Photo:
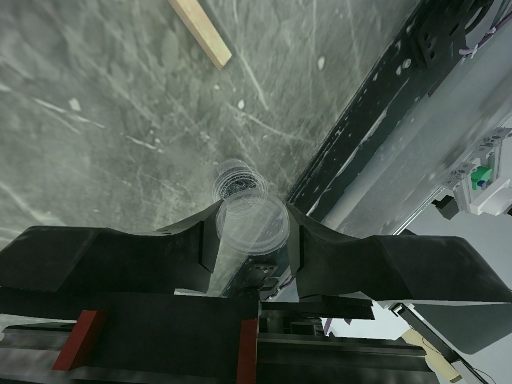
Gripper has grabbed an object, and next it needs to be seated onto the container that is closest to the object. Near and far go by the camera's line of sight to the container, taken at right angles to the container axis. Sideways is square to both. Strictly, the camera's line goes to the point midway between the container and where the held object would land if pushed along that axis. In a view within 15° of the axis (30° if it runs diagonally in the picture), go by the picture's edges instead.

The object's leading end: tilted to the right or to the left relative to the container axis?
right

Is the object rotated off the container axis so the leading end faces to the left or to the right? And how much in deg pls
20 degrees right

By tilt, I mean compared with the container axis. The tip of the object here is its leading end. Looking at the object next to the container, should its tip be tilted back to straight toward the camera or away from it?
Its tip should be tilted back toward the camera.
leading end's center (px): (253, 220)
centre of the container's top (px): (242, 196)
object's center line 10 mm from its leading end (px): (252, 228)
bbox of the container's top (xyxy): [219, 175, 263, 215]
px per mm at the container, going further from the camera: 0.8
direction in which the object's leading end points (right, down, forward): [0.05, -0.47, 0.88]
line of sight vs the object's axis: 39 degrees
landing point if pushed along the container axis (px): (240, 196)
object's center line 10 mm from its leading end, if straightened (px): (257, 227)
